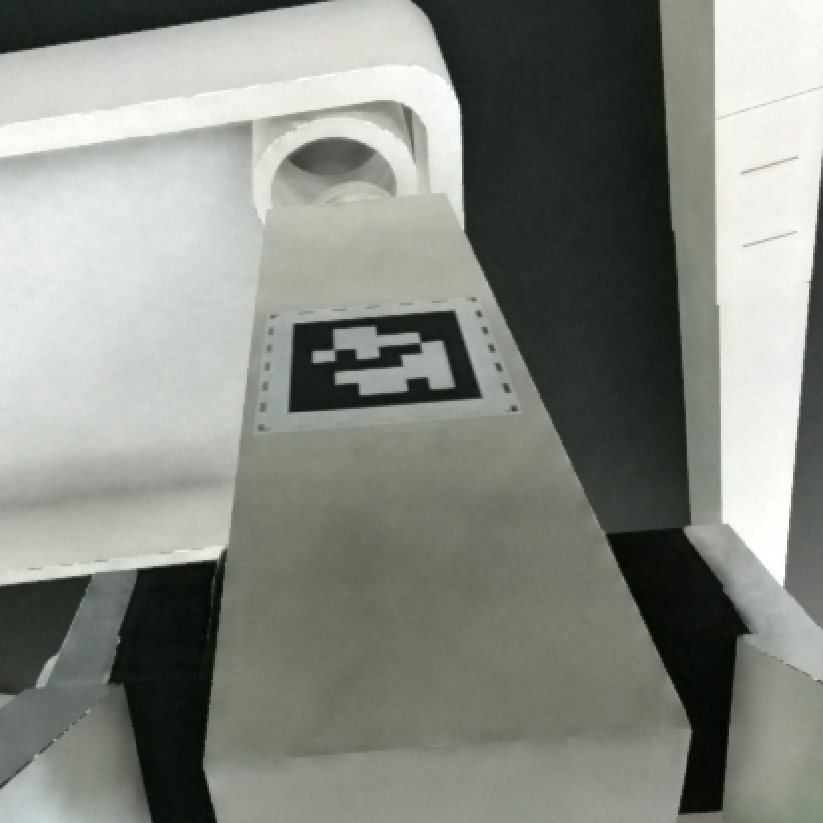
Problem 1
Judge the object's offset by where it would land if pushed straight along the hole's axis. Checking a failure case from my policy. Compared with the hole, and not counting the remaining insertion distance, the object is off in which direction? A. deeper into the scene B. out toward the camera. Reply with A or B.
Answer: A
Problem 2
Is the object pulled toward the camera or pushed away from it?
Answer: pushed
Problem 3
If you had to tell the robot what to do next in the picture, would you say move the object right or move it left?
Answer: I'd say move it left.
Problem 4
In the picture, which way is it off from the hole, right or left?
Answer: right
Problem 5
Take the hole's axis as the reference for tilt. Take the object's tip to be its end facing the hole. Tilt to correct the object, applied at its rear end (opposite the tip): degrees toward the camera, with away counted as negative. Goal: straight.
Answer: -15°
